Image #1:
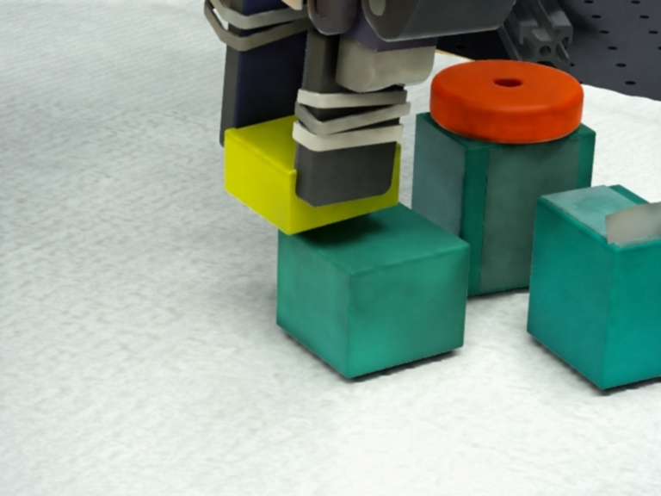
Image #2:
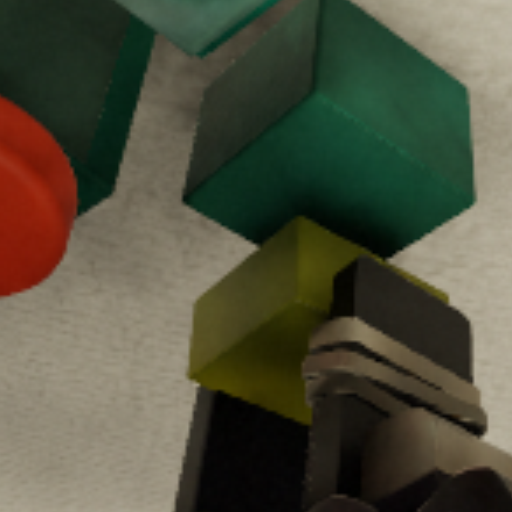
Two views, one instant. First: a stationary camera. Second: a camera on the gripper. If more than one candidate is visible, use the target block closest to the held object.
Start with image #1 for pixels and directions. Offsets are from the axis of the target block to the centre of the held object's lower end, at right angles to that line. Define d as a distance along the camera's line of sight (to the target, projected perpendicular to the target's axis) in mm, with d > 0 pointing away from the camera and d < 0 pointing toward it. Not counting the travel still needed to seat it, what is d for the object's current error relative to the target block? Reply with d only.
4.5

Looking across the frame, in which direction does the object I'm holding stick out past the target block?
To the left.

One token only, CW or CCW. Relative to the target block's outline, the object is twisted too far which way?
CCW

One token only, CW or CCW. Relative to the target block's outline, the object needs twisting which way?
CW

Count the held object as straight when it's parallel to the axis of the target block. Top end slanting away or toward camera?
toward

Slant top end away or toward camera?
away

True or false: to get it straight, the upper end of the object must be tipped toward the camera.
False
